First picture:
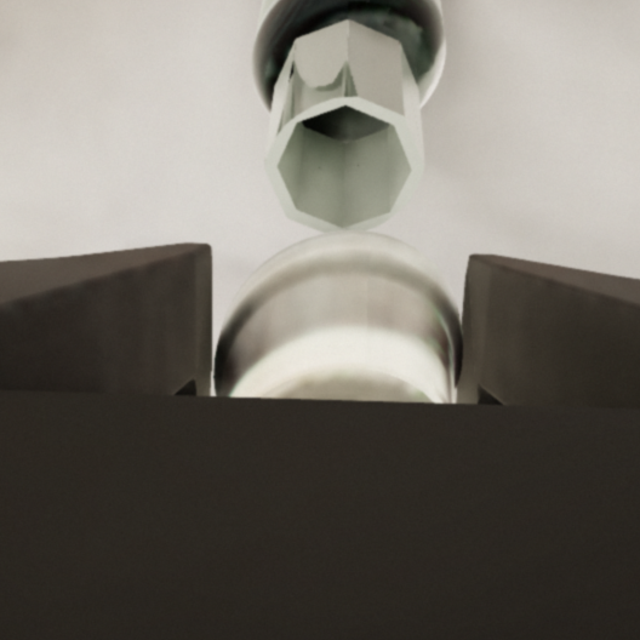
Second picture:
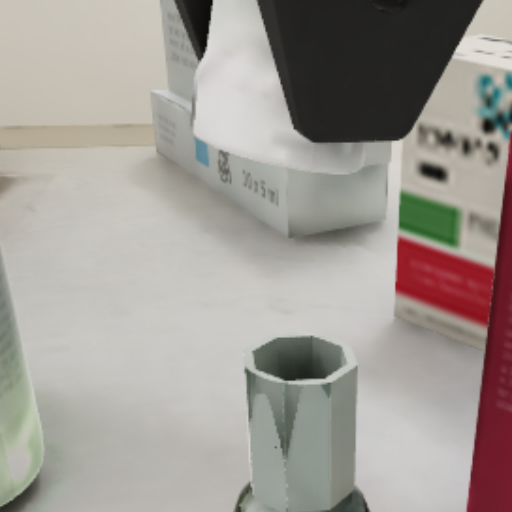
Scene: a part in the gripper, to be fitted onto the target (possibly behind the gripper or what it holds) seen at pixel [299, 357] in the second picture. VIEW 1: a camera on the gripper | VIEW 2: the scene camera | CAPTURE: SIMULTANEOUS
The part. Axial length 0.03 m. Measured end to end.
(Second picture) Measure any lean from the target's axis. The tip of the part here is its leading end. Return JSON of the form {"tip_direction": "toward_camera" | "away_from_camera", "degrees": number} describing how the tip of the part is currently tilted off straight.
{"tip_direction": "toward_camera", "degrees": 5.2}
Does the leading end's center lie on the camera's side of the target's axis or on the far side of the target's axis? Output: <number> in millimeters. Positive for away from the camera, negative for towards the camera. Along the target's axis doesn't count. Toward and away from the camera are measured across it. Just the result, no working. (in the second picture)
-1.2
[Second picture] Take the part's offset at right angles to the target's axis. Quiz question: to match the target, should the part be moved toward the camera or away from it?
Away from it
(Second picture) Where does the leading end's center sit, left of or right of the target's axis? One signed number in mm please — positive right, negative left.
-2.4
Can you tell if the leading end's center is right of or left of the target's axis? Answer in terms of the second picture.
left
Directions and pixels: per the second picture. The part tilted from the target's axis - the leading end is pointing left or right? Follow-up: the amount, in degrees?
left, 9.4°
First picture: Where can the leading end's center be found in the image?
(339, 336)
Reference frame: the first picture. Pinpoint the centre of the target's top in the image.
(345, 168)
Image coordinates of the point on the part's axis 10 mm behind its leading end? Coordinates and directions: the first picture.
(338, 377)
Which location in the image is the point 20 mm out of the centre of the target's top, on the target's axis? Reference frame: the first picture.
(342, 254)
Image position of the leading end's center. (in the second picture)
(277, 150)
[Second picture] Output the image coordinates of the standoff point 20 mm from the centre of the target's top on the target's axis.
(297, 228)
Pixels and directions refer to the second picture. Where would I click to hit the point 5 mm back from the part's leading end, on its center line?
(282, 110)
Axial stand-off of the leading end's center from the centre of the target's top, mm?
30.8 mm
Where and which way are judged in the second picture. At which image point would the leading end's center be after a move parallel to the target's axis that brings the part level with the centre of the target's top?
(283, 361)
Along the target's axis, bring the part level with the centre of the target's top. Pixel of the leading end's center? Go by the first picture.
(343, 190)
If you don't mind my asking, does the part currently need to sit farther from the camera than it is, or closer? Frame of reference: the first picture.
closer
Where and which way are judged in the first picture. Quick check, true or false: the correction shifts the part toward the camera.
True
